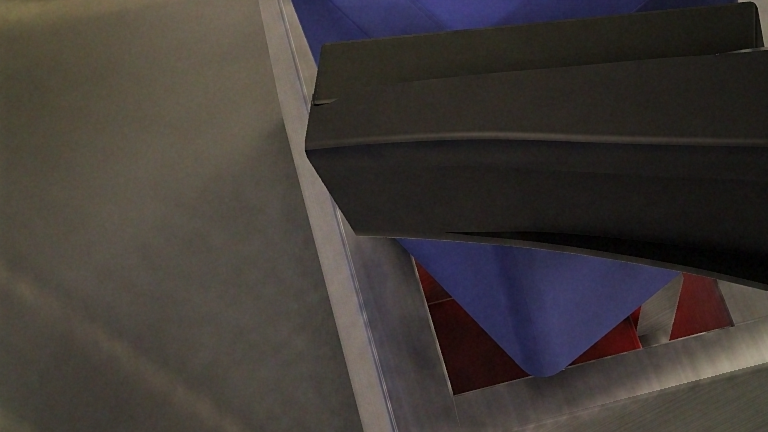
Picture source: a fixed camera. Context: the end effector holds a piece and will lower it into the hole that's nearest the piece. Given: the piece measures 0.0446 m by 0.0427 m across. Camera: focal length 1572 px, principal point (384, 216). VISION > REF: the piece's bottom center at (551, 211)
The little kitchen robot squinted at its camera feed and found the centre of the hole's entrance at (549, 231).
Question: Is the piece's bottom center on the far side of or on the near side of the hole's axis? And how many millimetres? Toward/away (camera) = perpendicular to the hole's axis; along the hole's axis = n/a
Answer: 0.3 mm to the near side

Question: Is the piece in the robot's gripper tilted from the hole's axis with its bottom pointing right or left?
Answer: Right

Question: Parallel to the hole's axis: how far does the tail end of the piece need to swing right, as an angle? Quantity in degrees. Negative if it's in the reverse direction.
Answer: 8

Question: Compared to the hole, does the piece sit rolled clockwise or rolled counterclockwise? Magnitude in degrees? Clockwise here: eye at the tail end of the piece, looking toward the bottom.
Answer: 24° counterclockwise

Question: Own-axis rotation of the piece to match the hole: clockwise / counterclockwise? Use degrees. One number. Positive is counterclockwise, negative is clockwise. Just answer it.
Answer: -24

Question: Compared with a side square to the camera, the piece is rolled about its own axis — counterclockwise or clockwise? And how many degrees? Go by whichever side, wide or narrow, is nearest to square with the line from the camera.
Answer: 31° counterclockwise

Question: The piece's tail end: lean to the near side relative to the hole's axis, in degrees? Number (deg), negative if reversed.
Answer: -1

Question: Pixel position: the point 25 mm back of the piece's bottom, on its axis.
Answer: (533, 121)

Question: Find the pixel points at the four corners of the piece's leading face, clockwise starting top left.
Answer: (362, 206), (560, 54), (751, 216), (540, 389)

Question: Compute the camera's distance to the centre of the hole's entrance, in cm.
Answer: 25.7 cm

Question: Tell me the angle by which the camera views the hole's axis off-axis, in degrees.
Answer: 29

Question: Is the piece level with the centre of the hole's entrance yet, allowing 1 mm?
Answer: No

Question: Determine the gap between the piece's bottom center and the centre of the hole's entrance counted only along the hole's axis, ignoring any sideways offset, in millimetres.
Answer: 7.2

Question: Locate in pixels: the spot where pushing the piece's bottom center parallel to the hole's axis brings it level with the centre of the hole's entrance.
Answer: (549, 233)

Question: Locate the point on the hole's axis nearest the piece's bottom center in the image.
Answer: (550, 209)

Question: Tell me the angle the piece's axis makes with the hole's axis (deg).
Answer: 8
